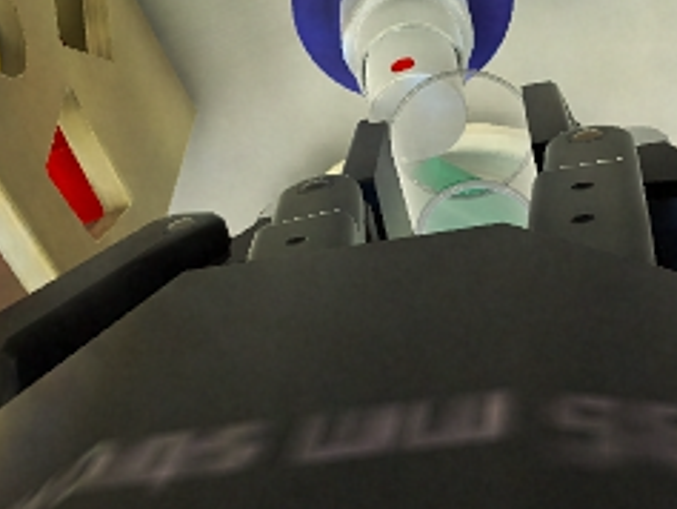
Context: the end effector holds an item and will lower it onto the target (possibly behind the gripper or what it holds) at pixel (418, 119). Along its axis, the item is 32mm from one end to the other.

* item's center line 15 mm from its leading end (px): [469, 179]
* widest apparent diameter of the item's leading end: 146 px
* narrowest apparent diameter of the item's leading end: 128 px
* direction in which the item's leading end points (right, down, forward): [0.01, -0.36, 0.93]
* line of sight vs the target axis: 30 deg
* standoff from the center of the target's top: 0.08 cm
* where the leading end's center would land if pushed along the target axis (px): [462, 132]
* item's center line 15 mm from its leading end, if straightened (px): [472, 181]

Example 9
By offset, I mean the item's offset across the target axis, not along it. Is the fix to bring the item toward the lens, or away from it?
Toward the lens, 4.1 mm.

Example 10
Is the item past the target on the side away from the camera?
Yes

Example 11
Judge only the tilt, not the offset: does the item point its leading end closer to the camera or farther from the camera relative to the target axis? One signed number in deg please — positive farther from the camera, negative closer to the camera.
+2

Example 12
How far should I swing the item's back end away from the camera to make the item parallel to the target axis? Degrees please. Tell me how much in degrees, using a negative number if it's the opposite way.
+2
